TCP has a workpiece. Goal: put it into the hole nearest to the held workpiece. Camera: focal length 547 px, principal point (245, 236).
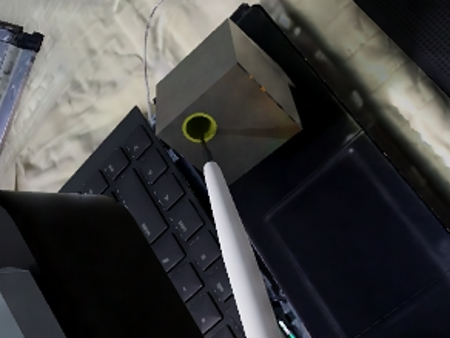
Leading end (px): (200, 133)
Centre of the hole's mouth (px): (199, 128)
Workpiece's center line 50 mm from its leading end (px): (229, 226)
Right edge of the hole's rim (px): (213, 127)
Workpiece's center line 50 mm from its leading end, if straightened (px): (207, 214)
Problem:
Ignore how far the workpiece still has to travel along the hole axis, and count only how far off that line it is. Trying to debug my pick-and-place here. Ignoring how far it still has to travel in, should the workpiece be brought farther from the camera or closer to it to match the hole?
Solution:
Closer
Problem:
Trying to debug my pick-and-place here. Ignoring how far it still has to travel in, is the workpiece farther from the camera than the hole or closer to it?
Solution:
Farther
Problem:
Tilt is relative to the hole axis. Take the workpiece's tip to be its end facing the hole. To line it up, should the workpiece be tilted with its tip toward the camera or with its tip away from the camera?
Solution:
Tilt it 9° with its tip away from the camera.
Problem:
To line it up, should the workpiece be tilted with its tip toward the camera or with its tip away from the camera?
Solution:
Tilt it 9° with its tip away from the camera.
